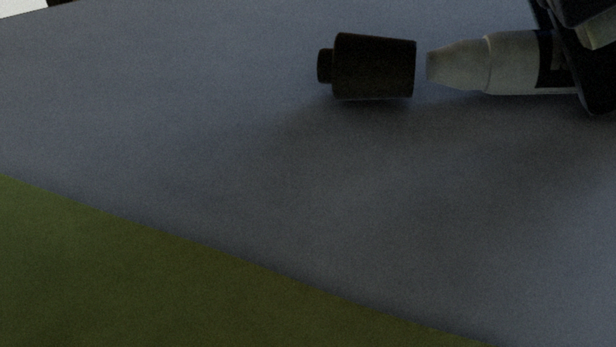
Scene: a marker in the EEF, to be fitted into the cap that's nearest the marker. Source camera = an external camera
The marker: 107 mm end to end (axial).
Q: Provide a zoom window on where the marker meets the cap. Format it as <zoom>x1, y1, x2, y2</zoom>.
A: <zoom>356, 0, 616, 260</zoom>
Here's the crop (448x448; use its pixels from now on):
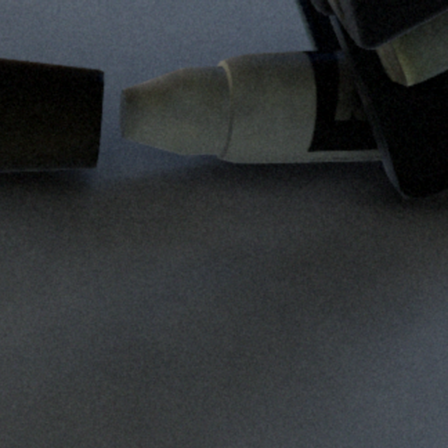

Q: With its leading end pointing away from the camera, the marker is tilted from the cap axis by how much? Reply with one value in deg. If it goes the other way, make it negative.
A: -8

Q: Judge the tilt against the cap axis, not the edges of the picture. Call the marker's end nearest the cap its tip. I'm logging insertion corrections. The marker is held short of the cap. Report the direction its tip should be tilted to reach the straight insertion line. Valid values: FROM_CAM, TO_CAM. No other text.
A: FROM_CAM

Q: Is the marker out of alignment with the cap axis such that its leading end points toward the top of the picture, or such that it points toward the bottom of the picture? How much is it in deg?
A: Down, 4°

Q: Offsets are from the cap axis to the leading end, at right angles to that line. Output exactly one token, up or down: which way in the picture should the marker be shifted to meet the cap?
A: down

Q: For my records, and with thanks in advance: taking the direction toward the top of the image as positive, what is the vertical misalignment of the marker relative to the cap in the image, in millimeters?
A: +1.1 mm
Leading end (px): (122, 114)
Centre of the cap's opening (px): (100, 120)
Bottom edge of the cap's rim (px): (97, 164)
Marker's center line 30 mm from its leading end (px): (306, 107)
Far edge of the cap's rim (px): (101, 119)
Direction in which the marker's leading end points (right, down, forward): [-1.00, 0.03, 0.07]
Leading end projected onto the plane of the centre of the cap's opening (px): (101, 113)
